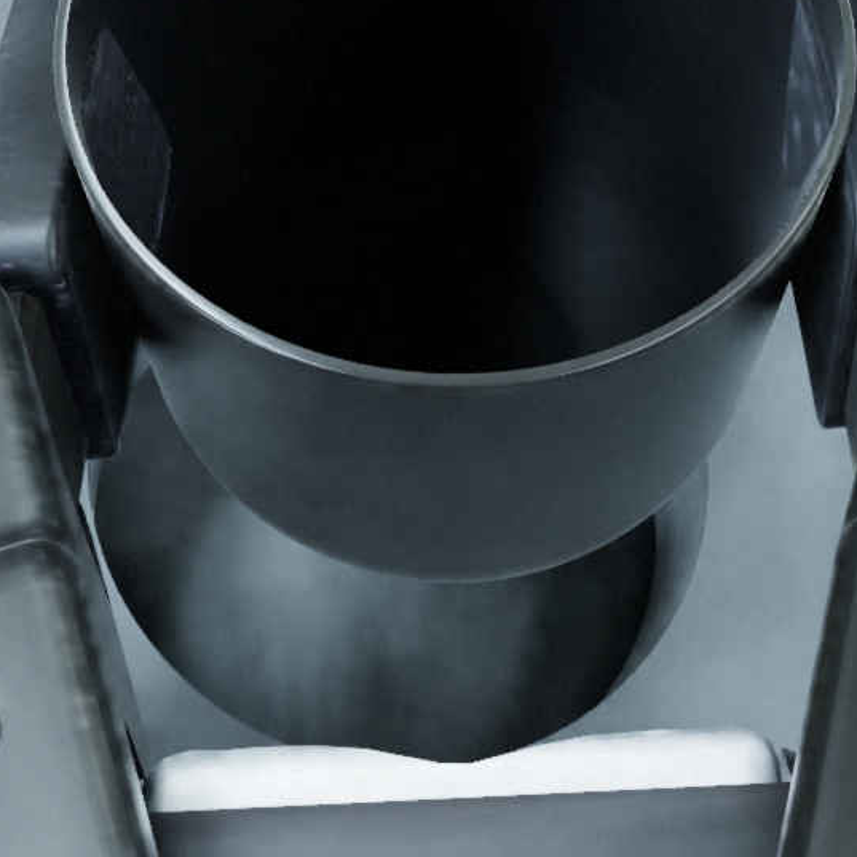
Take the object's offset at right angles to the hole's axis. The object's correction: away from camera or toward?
Toward the camera.
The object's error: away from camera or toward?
Away from the camera.
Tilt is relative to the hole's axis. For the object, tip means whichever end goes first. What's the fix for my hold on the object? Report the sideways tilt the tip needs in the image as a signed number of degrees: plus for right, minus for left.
-8°
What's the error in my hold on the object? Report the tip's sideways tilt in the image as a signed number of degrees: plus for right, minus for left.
8°
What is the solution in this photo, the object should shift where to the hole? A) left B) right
A
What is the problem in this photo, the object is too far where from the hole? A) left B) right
B
